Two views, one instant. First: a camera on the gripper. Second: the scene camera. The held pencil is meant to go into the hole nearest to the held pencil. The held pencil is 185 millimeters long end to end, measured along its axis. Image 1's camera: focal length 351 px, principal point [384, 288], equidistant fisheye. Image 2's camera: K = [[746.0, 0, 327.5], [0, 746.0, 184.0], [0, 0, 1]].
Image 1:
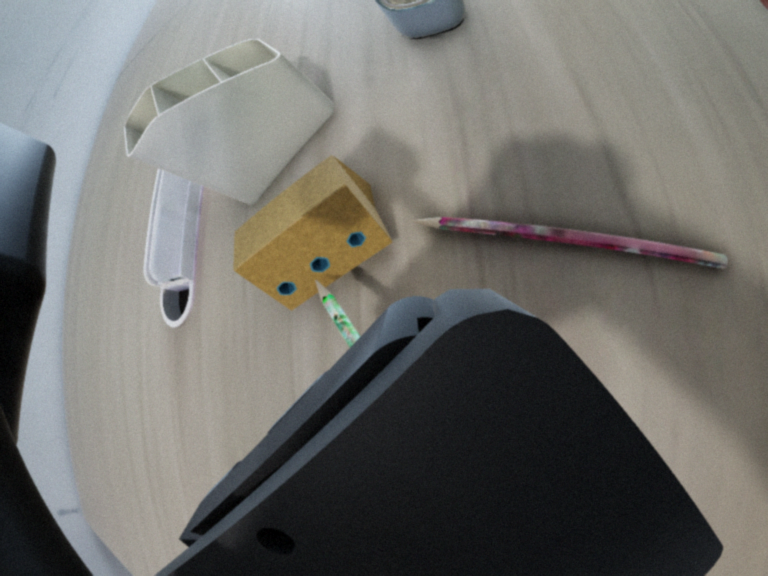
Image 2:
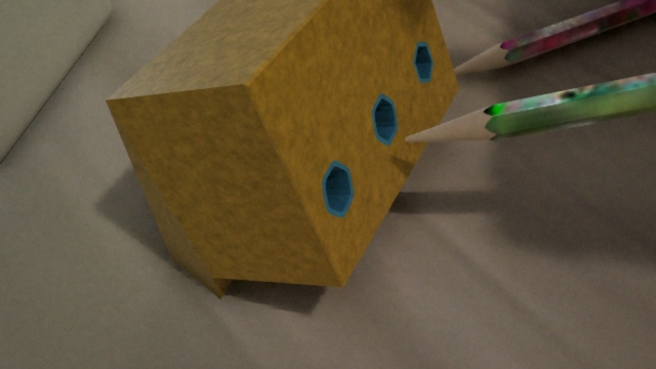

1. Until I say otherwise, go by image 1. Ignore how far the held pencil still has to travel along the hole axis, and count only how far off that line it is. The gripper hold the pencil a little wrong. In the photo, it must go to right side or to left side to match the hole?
Right side

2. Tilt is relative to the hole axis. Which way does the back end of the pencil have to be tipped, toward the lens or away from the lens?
Away from the lens

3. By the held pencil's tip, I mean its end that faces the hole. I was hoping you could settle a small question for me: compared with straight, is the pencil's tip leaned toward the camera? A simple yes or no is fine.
No

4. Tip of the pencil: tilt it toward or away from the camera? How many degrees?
Toward, 6.2°

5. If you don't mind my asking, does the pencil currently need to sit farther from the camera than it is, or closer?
closer

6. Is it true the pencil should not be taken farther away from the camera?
Yes

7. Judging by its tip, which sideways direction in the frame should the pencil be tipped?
Right
